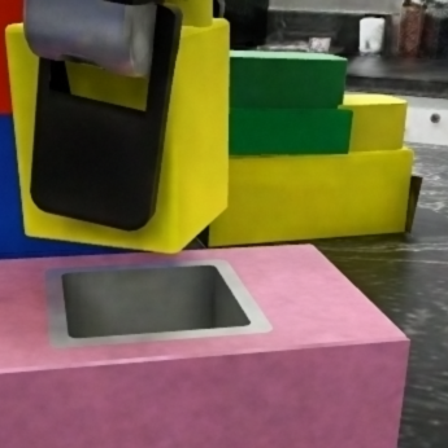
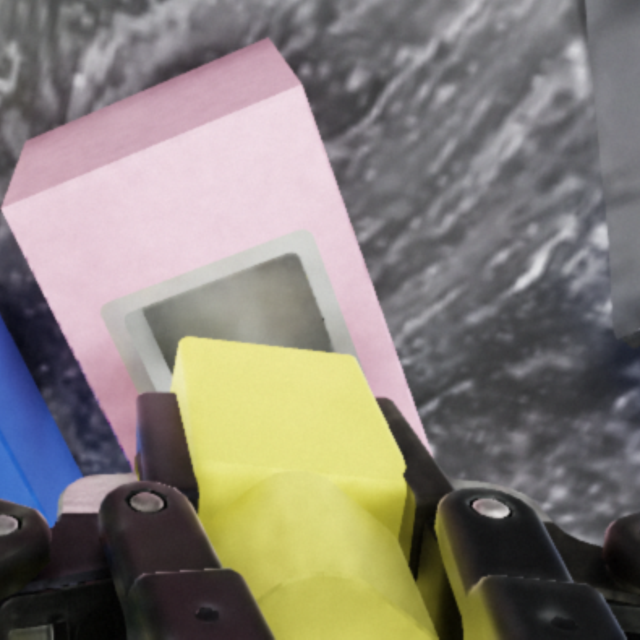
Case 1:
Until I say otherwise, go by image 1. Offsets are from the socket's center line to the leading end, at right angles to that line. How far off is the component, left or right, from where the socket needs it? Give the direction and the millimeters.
3.5 mm left

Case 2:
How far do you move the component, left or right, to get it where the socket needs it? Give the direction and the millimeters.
3.5 mm right

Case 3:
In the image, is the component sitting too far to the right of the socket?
No

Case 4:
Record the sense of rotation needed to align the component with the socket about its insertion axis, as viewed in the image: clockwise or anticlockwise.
anticlockwise
